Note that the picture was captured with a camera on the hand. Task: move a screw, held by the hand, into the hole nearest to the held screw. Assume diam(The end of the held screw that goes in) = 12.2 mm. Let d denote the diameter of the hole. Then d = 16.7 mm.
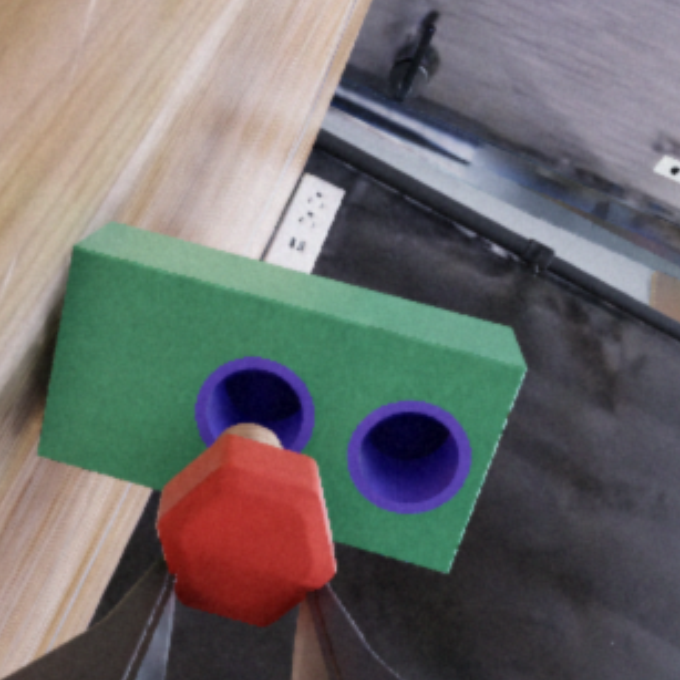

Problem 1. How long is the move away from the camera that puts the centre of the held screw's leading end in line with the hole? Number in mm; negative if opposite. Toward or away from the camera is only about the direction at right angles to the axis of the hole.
-4.4
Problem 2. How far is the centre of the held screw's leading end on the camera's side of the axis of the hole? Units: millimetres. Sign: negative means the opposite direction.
-4.4
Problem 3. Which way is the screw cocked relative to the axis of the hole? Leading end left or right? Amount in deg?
Left, 8 deg
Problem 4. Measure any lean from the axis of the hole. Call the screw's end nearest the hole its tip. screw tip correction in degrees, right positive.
8
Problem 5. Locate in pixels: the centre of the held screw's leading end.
[247, 455]
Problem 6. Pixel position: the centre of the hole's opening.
[254, 415]
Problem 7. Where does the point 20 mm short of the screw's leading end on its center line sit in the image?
[246, 506]
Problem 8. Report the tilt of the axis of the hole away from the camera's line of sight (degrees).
20 deg
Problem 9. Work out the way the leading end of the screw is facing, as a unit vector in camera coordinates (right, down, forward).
[0.06, -0.42, 0.90]
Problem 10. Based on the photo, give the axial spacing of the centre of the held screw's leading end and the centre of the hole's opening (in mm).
7.2 mm
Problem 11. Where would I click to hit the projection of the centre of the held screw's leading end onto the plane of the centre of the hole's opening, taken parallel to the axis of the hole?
[252, 440]
